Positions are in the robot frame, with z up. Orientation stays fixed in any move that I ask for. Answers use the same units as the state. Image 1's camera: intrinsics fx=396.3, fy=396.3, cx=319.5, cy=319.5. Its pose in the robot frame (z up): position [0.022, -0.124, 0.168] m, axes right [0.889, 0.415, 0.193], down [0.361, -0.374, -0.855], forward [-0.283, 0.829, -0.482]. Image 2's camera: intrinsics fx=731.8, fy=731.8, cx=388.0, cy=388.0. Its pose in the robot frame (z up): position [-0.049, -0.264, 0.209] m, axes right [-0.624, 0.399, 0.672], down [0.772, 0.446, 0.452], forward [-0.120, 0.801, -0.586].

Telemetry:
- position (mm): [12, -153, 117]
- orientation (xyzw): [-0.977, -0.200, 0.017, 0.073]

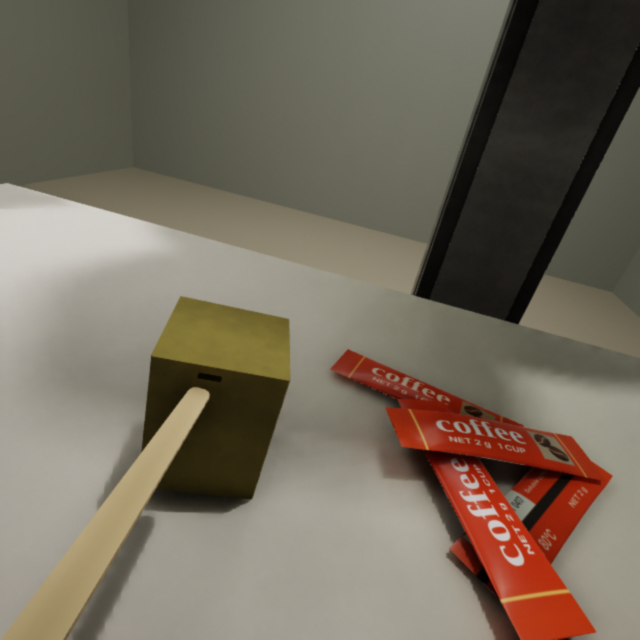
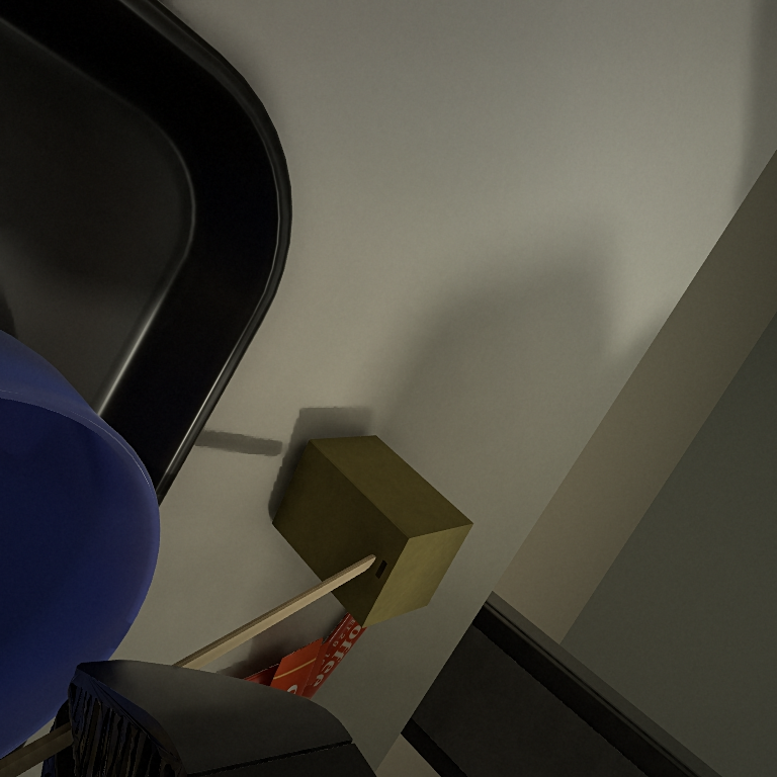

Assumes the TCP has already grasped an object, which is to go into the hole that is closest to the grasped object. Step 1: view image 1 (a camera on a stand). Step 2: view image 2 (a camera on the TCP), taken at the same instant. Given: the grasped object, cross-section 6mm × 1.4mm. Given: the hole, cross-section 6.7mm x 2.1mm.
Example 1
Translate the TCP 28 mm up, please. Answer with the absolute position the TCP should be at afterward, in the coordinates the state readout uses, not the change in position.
[12, -153, 145]
